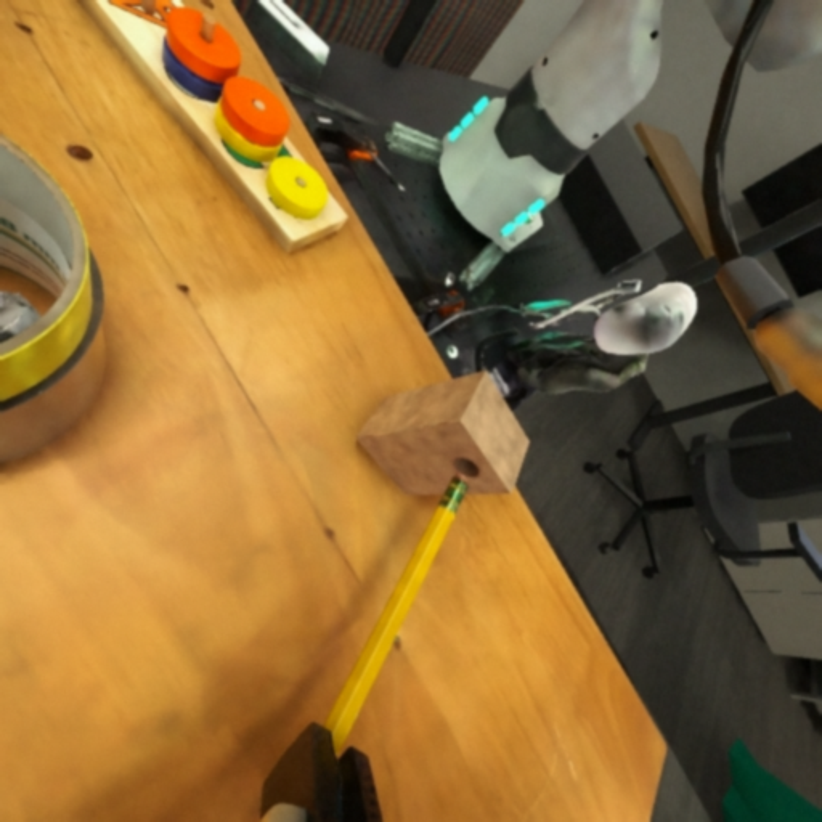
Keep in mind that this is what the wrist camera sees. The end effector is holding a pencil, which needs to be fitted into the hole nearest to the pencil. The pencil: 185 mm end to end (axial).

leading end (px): x=463, y=476
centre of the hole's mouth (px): x=466, y=467
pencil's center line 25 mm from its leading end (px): x=439, y=523
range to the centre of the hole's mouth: 19.4 cm
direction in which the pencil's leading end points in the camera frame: [0.47, -0.70, 0.54]
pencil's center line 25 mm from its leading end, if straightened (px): x=441, y=523
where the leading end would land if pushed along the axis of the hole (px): x=471, y=457

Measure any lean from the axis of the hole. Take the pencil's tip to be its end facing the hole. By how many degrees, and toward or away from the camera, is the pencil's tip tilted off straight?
4 degrees, toward the camera.

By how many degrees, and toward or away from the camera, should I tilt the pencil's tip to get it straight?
4 degrees, away from the camera.

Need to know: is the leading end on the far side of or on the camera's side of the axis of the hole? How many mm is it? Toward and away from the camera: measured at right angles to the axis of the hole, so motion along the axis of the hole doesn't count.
9.2 mm to the camera's side

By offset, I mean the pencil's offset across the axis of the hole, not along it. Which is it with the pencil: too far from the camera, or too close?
Too close to the camera, 9.2 mm.

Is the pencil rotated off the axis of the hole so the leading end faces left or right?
right

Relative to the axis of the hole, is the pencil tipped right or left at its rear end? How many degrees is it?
2° left
